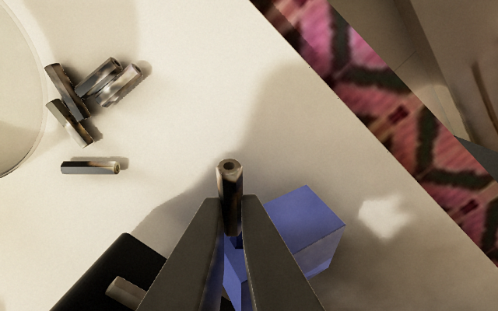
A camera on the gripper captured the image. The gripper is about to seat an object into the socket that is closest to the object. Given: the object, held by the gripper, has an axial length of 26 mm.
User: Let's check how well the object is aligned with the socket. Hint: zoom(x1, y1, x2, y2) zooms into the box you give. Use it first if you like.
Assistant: zoom(170, 140, 300, 270)
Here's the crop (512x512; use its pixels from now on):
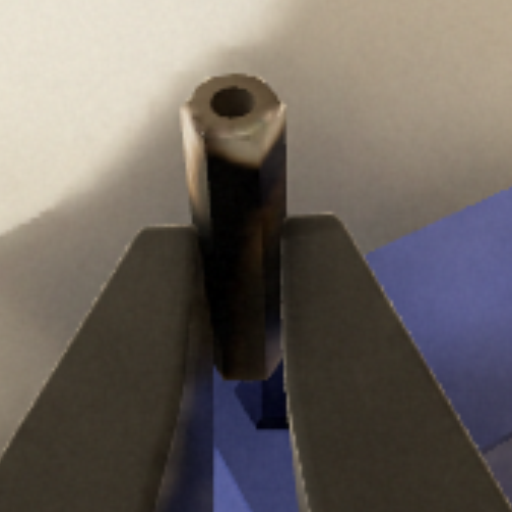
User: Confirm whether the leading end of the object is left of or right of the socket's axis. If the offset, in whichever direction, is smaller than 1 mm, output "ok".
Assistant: left
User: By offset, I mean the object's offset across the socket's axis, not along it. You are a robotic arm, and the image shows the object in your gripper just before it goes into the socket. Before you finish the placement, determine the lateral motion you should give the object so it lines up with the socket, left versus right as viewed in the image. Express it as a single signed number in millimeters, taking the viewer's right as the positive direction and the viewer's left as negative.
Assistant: +2.9 mm
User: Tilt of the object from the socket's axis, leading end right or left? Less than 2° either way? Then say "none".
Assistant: none
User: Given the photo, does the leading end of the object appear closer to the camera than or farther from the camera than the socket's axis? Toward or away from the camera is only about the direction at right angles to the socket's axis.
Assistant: closer
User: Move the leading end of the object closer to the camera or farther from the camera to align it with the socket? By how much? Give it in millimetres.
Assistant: 2.0 mm farther
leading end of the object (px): (246, 351)
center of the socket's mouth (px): (284, 390)
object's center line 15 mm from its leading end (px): (239, 222)
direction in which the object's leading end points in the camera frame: [-0.01, 0.75, 0.66]
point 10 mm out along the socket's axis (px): (284, 318)
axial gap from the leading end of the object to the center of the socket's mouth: 8.7 mm
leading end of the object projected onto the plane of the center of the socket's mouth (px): (249, 412)
